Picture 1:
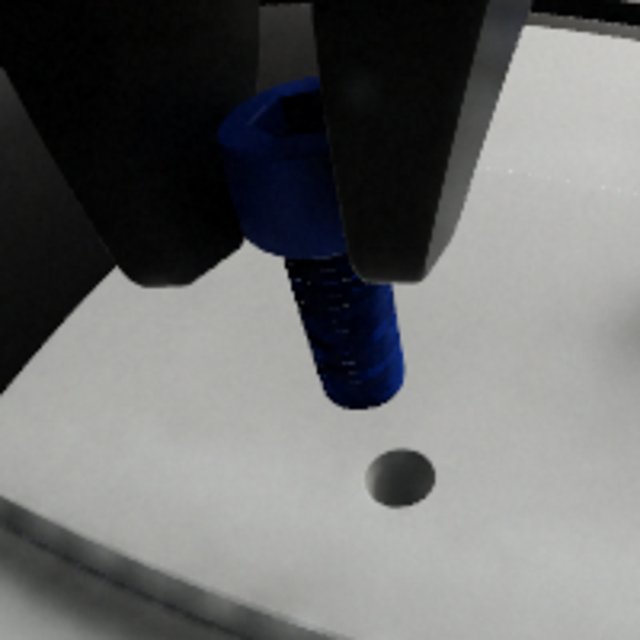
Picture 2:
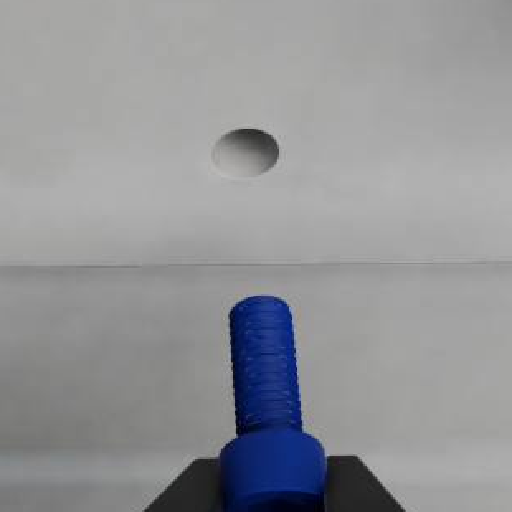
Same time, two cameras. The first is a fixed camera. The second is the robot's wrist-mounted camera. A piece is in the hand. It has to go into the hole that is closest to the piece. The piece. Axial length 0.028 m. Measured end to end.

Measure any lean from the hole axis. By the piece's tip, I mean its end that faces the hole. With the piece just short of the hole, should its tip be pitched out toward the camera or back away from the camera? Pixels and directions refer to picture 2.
Back away from the camera

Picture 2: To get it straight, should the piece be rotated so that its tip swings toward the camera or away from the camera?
Away from the camera

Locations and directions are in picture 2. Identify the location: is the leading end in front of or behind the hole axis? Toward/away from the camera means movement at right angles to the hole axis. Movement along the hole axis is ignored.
Behind

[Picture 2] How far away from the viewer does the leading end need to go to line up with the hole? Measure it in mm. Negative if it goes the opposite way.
-5

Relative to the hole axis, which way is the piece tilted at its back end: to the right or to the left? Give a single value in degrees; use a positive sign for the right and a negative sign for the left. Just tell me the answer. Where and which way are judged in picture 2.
-0.3
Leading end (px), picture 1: (364, 379)
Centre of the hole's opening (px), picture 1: (399, 477)
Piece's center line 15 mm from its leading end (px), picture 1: (336, 259)
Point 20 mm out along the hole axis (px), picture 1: (381, 367)
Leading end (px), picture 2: (260, 313)
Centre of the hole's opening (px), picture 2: (245, 155)
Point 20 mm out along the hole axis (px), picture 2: (254, 264)
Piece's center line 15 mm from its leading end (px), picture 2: (268, 415)
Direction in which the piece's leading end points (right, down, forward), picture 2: [-0.02, -0.85, 0.52]
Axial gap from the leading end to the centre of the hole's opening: 24 mm
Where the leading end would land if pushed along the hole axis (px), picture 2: (248, 182)
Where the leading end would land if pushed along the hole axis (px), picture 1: (390, 511)

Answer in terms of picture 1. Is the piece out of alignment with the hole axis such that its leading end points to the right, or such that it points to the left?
Right

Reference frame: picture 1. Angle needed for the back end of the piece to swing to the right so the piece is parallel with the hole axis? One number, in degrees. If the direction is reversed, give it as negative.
2.0
